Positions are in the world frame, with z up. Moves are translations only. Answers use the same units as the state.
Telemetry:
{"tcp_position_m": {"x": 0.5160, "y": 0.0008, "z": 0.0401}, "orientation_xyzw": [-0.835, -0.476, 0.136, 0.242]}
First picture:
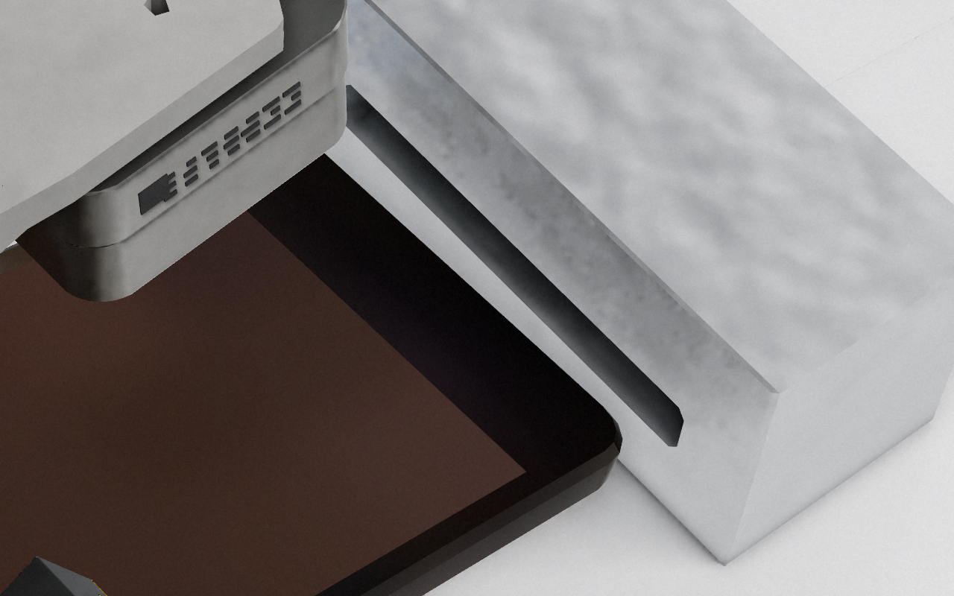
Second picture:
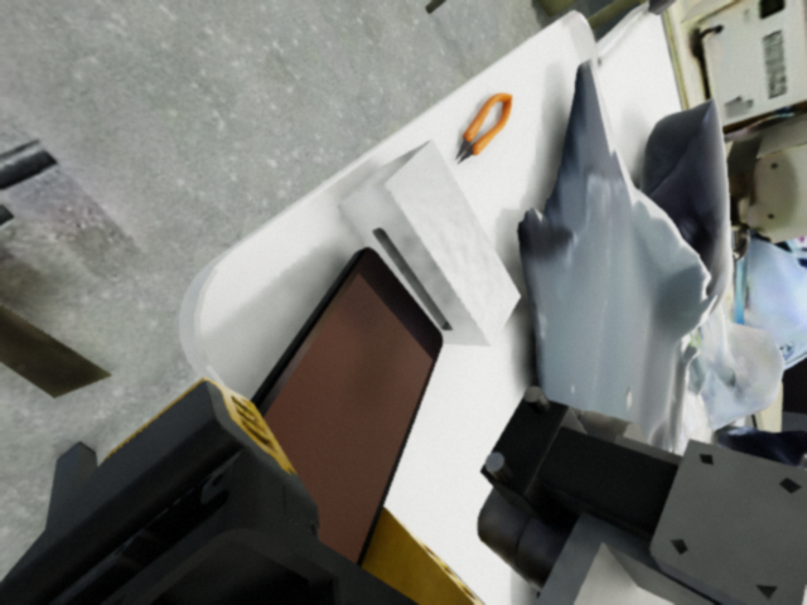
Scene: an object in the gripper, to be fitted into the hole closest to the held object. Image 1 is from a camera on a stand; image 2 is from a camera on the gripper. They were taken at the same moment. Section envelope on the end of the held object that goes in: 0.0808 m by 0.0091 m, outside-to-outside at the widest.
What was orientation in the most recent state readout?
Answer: [-0.835, -0.476, 0.136, 0.242]
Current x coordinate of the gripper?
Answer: 0.5160 m
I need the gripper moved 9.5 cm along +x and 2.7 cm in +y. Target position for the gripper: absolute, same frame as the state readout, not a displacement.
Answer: {"x": 0.6110, "y": 0.0278, "z": 0.0401}
